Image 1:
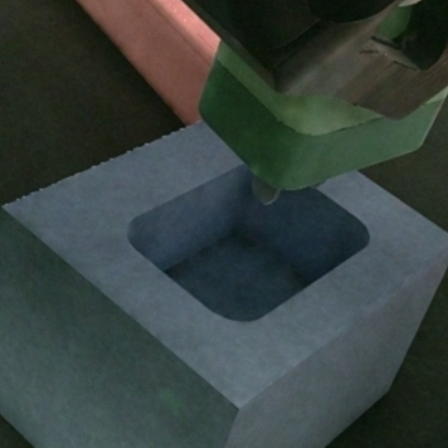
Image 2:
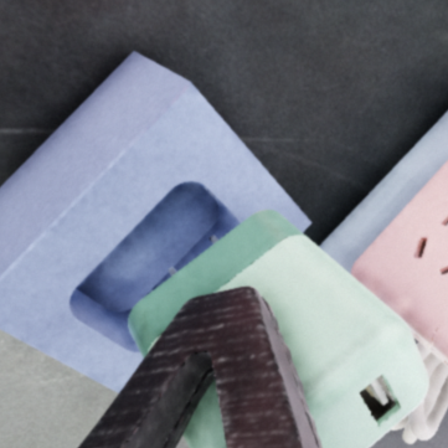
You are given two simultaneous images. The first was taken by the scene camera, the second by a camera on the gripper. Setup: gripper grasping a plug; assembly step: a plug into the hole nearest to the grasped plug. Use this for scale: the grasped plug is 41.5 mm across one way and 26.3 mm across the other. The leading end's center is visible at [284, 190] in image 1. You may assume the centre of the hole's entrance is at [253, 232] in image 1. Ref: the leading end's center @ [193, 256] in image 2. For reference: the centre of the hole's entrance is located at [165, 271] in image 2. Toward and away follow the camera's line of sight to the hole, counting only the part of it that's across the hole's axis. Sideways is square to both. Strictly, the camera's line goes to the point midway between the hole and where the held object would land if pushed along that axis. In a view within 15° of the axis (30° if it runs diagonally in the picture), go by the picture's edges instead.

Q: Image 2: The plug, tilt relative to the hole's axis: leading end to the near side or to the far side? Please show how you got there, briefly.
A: If it were straight, the plug would be seen about 36° from end-on
It's seen about 39° from end-on
Its rear end leans 39 - 36 = 3° to the far side, so its leading end points to the near side
Answer: Near side

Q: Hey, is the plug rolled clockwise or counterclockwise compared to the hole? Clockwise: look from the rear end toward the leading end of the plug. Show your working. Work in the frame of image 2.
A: Across its leading end, its midline runs from [171, 273] to [216, 238]
Matched to the hole, that would run from [173, 276] to [213, 236]
So it's rolled about 10° clockwise
Answer: Clockwise

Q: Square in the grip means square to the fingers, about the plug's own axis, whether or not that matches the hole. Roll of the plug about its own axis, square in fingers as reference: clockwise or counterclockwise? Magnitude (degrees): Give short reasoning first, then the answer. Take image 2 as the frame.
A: Across its leading end, its midline runs from [171, 273] to [216, 238]
Square in the fingers, that would run from [171, 274] to [216, 238]
So it's rolled about 2° clockwise
Answer: Clockwise, 2°

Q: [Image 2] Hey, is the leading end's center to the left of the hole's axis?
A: No

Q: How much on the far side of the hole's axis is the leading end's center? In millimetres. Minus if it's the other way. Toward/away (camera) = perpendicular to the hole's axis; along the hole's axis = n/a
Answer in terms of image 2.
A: -2.5

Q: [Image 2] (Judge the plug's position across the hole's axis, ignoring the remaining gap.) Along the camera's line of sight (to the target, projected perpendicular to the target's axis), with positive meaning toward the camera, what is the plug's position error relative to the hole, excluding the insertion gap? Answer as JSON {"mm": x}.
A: {"mm": 2.5}
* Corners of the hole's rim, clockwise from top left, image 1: [110, 229], [265, 152], [382, 235], [238, 333]
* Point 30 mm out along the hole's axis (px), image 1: [300, 102]
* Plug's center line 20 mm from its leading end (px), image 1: [319, 109]
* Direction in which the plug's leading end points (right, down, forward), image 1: [-0.30, 0.79, 0.54]
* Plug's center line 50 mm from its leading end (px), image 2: [302, 393]
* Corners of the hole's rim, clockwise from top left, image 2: [189, 170], [259, 239], [143, 360], [57, 307]
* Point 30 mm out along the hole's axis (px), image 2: [211, 336]
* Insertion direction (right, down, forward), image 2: [-0.45, -0.41, 0.79]
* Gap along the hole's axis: 6.0 mm
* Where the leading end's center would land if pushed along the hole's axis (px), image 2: [185, 245]
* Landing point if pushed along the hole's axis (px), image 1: [276, 214]

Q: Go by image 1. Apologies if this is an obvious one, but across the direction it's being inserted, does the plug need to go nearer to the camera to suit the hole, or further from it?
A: nearer

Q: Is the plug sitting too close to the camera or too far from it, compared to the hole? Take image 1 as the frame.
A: Too far
